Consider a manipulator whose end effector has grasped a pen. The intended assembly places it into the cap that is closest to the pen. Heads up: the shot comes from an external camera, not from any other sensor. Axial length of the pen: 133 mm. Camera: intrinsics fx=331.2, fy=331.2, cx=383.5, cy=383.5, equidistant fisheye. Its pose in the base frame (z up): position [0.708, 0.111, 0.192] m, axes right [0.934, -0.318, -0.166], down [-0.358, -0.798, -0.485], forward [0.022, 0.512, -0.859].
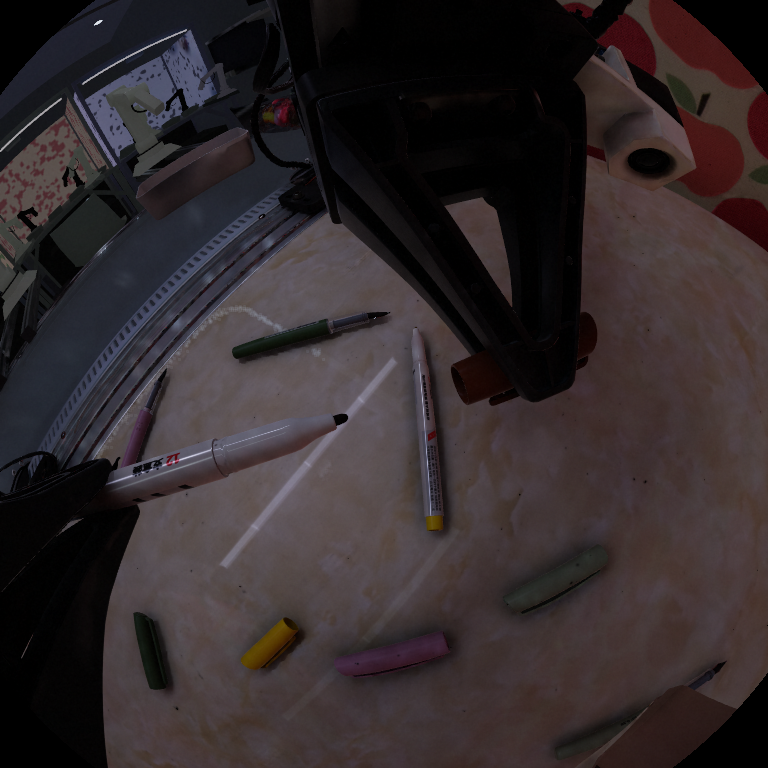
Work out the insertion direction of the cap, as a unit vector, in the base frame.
[1.00, 0.00, 0.00]
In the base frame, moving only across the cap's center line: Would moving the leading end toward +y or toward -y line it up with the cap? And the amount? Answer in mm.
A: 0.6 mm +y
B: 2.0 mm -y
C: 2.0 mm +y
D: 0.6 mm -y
B
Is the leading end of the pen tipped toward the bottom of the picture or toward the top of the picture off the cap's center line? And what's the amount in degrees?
2° down
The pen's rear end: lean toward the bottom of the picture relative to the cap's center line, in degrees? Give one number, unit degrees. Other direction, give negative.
-2
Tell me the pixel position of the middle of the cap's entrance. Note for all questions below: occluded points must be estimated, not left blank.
[459, 385]
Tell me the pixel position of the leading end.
[348, 416]
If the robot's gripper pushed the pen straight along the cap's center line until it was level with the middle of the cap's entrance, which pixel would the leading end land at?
[456, 374]
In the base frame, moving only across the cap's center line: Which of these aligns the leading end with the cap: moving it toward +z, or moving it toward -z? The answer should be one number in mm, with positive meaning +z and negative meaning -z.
-1.8
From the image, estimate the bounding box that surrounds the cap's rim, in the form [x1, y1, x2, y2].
[451, 367, 467, 403]
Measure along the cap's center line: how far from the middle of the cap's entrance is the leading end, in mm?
27.6 mm
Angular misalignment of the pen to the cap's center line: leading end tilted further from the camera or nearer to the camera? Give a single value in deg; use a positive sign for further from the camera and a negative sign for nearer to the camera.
+9
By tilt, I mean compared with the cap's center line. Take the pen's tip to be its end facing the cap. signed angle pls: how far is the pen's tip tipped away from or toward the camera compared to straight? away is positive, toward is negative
+9°
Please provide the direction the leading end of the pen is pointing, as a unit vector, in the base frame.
[0.99, 0.04, -0.16]
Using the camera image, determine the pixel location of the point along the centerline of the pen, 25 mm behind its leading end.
[249, 448]
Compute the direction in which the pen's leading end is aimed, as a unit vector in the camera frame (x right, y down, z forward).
[0.93, -0.31, 0.18]
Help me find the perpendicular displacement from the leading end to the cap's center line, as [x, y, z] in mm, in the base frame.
[0.0, -2.0, -1.8]
